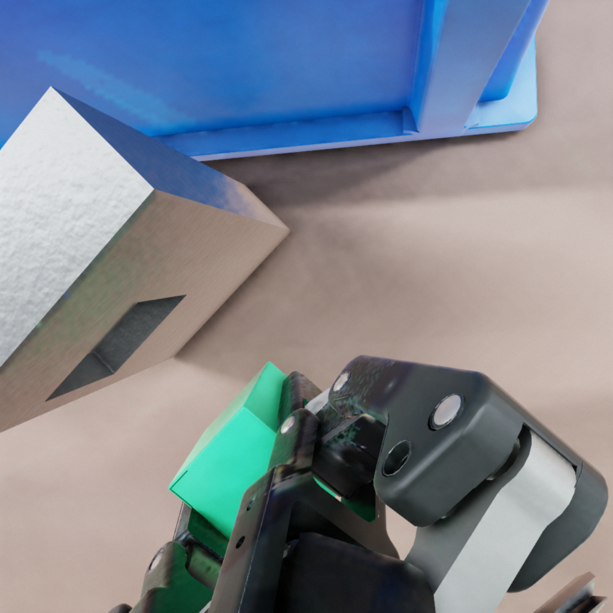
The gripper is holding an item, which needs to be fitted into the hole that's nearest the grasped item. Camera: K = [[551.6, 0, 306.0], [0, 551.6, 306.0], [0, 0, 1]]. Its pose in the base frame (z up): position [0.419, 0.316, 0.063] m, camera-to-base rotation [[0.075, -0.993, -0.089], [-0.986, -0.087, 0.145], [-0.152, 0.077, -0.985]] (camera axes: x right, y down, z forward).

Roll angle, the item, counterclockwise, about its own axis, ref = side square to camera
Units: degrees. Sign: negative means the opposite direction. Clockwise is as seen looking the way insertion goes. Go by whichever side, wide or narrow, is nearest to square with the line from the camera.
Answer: 30
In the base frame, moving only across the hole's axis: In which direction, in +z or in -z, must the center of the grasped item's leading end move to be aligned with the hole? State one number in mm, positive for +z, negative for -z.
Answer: 5
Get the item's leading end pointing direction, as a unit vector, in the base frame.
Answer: [0.60, 0.79, 0.13]
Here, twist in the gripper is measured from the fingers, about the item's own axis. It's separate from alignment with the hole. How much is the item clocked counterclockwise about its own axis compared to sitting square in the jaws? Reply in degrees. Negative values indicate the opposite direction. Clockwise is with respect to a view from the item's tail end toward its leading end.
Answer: 6
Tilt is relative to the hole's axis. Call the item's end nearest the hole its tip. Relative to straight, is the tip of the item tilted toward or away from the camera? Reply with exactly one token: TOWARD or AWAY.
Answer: TOWARD
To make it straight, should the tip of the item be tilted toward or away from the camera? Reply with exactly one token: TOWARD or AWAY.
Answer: AWAY
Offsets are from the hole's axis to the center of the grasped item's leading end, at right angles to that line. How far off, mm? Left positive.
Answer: -5 mm
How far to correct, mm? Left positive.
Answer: 5 mm
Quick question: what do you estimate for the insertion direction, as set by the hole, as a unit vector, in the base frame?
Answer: [0.64, 0.77, 0.00]
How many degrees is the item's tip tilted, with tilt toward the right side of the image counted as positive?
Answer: -5°
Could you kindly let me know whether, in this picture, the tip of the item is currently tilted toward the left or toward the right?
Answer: The tip is tilted toward the left.
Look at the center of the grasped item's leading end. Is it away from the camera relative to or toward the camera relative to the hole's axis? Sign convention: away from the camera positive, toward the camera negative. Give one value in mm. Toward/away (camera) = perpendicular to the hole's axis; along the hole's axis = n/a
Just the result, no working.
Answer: 3
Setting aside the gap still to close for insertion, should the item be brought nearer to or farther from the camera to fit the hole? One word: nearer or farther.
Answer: nearer
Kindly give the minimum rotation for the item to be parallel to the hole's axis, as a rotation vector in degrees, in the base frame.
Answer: [-6, 5, -2]
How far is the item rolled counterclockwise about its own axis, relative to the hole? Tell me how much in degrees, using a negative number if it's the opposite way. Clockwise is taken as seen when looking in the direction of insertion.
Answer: 6
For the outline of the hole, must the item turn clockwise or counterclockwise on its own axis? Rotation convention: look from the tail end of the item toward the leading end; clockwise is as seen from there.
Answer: Clockwise
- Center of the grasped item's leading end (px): (221, 419)
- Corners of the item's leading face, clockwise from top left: (269, 360), (243, 406), (166, 489), (204, 430)
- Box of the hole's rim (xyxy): [44, 294, 187, 402]
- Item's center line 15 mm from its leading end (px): (259, 451)
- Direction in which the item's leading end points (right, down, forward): [-0.75, -0.66, -0.07]
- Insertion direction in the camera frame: [-0.71, -0.70, 0.05]
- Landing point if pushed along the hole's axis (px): (136, 333)
